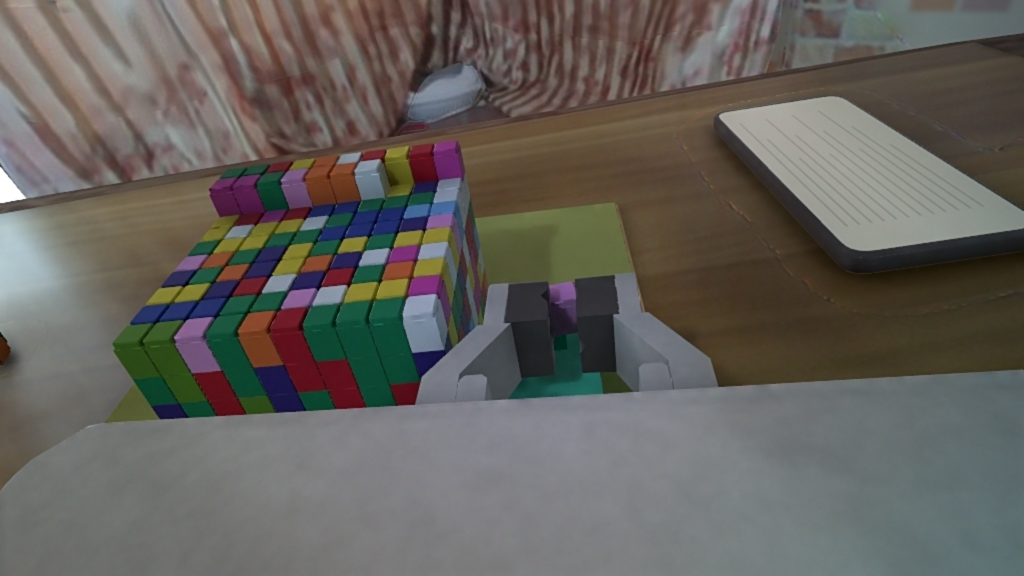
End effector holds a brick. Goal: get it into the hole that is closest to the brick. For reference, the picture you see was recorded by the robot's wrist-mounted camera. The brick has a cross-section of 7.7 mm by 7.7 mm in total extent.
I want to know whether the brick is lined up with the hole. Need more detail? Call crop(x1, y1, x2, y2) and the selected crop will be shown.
crop(520, 270, 700, 450)
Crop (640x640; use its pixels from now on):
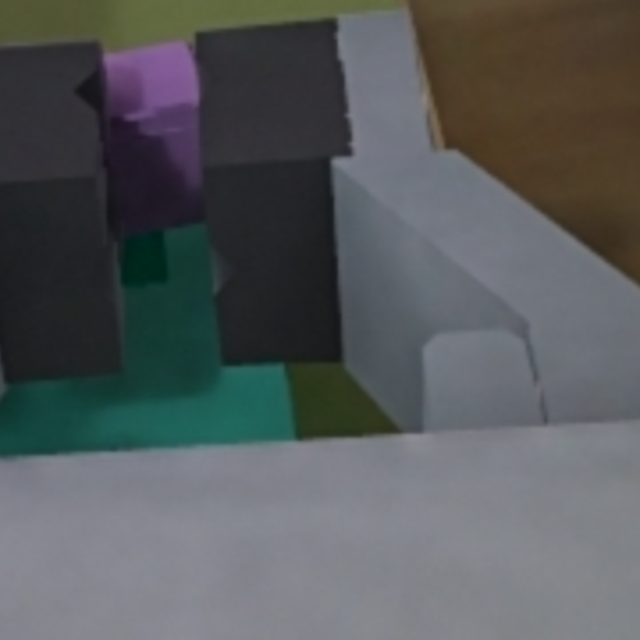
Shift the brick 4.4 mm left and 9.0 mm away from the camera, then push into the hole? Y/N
No. Swing the brick's tail end 4° away from the camera, pivoting on its leading end. Roll it 7° clockwise, as seen from its tail end. Then make that move, and guide it straight in.
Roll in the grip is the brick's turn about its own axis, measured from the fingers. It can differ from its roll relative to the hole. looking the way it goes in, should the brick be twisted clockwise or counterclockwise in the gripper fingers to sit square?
clockwise
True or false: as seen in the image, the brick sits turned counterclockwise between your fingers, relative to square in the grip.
True
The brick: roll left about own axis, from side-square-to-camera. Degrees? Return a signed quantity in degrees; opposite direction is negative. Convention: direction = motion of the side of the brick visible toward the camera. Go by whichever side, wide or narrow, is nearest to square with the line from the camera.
-6
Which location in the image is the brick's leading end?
(163, 194)
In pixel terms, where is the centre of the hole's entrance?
(113, 254)
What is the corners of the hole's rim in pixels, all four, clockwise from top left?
(61, 226), (162, 216), (168, 283), (63, 294)
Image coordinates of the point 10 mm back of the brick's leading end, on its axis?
(150, 92)
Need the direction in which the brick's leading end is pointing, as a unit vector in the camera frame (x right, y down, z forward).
[0.15, 0.76, 0.63]
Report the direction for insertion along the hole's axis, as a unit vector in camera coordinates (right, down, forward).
[0.14, 0.81, 0.57]
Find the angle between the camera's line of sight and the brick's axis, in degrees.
47°
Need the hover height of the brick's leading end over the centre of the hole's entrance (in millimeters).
12.8 mm
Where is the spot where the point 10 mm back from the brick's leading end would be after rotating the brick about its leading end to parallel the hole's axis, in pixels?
(150, 86)
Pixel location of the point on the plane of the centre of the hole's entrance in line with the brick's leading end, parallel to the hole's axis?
(177, 323)
